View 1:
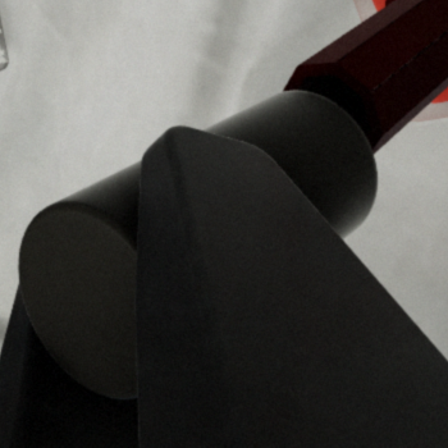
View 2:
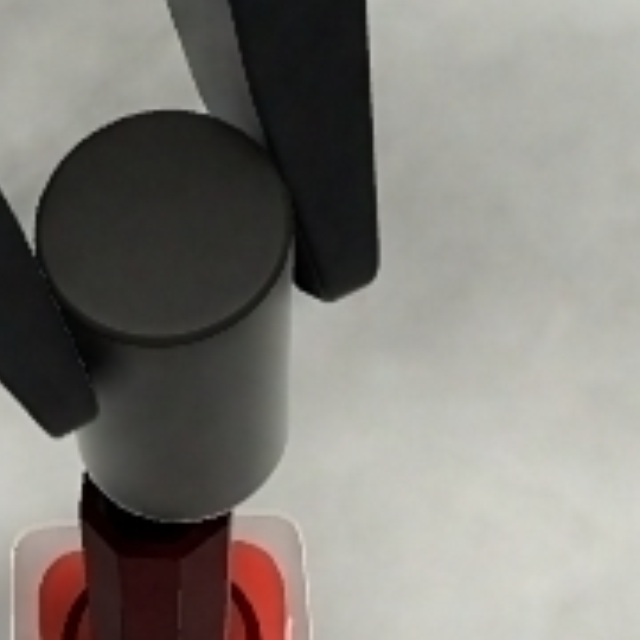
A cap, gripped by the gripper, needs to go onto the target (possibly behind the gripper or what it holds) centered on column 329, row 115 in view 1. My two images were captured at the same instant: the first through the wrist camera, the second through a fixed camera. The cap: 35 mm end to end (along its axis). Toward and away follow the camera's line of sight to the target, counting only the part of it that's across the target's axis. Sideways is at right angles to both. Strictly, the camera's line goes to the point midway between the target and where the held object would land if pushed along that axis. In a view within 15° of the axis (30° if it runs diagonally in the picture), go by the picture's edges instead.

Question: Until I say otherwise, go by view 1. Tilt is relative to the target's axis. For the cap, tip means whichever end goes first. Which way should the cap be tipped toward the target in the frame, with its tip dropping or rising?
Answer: rising

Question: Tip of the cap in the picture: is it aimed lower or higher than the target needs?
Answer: lower

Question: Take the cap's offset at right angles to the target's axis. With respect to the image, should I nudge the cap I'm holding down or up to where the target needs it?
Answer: up

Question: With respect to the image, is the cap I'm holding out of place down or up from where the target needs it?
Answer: down

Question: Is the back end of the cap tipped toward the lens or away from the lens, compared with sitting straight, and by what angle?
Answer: Toward the lens, 4°

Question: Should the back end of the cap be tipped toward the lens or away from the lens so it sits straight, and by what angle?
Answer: Away from the lens, 4°

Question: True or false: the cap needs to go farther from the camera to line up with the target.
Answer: False
